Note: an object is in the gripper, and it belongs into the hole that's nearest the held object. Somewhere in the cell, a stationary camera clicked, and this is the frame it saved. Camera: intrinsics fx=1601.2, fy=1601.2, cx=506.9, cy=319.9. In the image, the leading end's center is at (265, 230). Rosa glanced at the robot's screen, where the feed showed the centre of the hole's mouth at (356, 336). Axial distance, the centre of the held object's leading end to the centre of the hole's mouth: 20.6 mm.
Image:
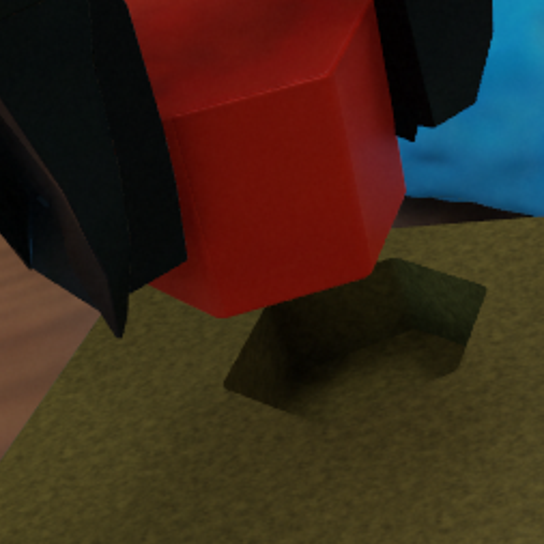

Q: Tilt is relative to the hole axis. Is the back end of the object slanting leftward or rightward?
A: It slants rightward.
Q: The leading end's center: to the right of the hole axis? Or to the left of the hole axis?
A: left
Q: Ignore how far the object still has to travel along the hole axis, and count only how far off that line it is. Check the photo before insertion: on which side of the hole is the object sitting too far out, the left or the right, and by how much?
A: The left, 6.2 mm
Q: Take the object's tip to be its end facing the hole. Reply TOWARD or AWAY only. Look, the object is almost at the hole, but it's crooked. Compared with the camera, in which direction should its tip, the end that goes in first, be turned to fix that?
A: TOWARD
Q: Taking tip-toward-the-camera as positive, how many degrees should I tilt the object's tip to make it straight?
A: 6 degrees
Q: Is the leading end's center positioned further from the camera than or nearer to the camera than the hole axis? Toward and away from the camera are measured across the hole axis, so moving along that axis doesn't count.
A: nearer
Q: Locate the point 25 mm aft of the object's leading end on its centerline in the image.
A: (220, 44)
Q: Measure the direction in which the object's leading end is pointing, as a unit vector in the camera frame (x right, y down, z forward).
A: [0.10, 0.78, 0.62]
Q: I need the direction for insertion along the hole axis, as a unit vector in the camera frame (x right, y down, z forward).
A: [0.22, 0.81, 0.55]
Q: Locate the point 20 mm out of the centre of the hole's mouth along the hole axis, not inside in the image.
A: (311, 203)
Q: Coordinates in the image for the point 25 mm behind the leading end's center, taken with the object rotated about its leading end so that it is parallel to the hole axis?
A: (196, 40)
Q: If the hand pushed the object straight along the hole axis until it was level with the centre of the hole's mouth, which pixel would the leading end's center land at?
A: (315, 367)
